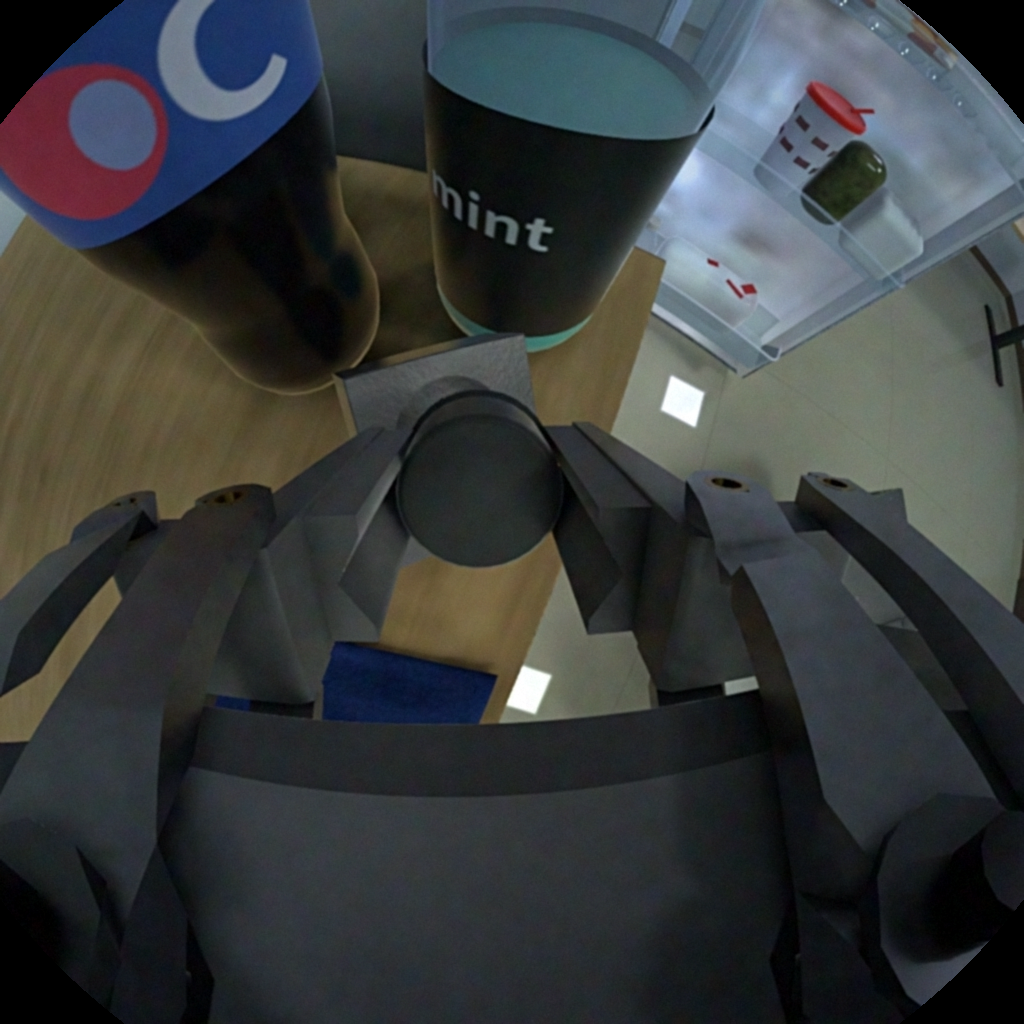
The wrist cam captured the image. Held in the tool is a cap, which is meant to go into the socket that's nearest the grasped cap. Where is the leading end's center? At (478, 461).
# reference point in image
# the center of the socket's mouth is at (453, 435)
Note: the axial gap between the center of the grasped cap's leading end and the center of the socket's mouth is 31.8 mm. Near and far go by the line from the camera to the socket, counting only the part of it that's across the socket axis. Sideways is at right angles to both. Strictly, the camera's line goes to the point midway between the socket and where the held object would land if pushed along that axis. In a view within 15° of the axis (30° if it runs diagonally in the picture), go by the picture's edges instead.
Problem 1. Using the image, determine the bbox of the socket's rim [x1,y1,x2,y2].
[394, 375, 506, 492]
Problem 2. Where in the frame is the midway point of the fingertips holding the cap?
(479, 467)
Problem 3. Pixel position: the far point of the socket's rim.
(497, 461)
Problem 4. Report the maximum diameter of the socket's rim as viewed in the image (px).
120
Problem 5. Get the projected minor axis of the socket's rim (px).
108
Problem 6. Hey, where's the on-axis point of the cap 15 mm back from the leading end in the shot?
(479, 481)
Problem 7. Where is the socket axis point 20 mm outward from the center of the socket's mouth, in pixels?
(478, 449)
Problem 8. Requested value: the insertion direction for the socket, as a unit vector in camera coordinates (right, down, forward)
[-0.47, -0.35, 0.81]
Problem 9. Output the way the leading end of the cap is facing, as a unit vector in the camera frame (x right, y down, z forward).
[-0.09, -0.40, 0.91]
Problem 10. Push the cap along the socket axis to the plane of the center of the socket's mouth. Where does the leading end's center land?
(437, 437)
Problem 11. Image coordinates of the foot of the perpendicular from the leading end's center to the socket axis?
(496, 459)
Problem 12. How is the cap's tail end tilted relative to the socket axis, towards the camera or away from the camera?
towards
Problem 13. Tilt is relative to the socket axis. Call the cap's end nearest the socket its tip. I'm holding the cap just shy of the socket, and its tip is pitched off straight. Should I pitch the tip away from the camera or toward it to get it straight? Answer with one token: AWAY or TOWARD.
TOWARD
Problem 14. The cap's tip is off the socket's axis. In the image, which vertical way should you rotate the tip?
Down
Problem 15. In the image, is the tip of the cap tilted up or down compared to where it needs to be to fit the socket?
up
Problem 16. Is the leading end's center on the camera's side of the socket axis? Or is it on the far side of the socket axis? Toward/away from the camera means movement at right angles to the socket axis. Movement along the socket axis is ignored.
camera's side
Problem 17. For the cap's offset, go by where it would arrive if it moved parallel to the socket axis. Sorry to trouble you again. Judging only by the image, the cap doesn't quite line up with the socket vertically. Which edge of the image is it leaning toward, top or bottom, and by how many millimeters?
Bottom, 2.9 mm
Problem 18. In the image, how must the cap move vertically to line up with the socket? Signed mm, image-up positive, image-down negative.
+2.9 mm
